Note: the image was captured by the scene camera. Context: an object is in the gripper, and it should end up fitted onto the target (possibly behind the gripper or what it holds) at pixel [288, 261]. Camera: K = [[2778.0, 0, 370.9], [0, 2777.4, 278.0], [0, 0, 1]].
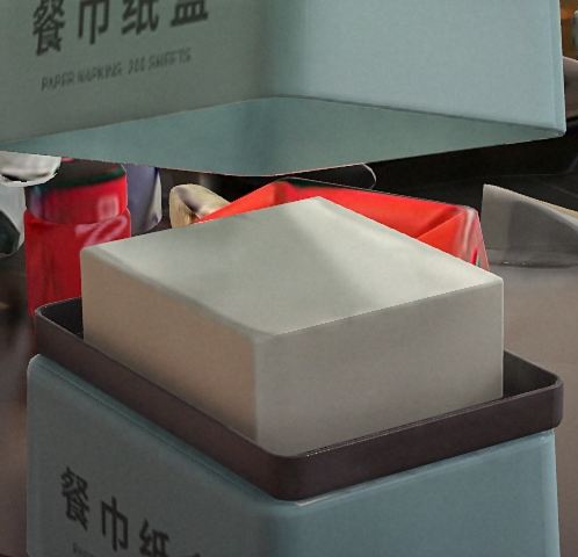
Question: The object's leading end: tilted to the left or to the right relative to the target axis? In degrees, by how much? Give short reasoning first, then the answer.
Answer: Leading end at [266, 141]
30 mm back along its center line: [268, 43]
If it were straight, that would be at [264, 45]
The difference has a component of 3.7 px to the right
At about 3.3 px/mm, that's 3.7 / 3.3 = 1.1 mm
Its back end leans asin(1.1 / 30) = 2° that way, so its leading end points to the left
Answer: Left, 2°
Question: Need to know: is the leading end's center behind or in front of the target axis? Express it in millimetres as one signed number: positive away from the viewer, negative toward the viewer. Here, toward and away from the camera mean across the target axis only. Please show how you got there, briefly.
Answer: Leading end at [266, 141], target at [288, 261]
Gap along the axis ≈ 40.3 mm
Pushed straight on, it lands at [268, 266]
Its miss has a component of 4.1 px toward the viewer
Scale that way ≈ 1.06 px/mm
Offset = 4.1 / 1.06 = 3.9 mm
Answer: -3.9
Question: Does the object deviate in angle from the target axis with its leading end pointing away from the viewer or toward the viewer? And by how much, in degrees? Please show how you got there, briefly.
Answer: If it were straight, the object would be seen about 73° from end-on
It's seen about 97° from end-on
Its back end leans 97 - 73 = 24° away from the viewer, so its leading end points toward the viewer
Answer: Toward, 24°
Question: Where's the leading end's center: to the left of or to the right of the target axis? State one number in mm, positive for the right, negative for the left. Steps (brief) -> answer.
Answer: Leading end at [266, 141], target at [288, 261]
Gap along the axis ≈ 40.3 mm
Pushed straight on, it lands at [268, 266]
Its miss has a component of 19.6 px to the left
Scale that way ≈ 3.23 px/mm
Offset = 19.6 / 3.23 = 6.1 mm
Answer: -6.1
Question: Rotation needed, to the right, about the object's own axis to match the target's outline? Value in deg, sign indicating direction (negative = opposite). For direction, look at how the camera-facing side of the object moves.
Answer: -4
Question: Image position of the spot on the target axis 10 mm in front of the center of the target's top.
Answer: [287, 231]
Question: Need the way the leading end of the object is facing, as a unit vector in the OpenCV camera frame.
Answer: [-0.02, 1.00, -0.08]
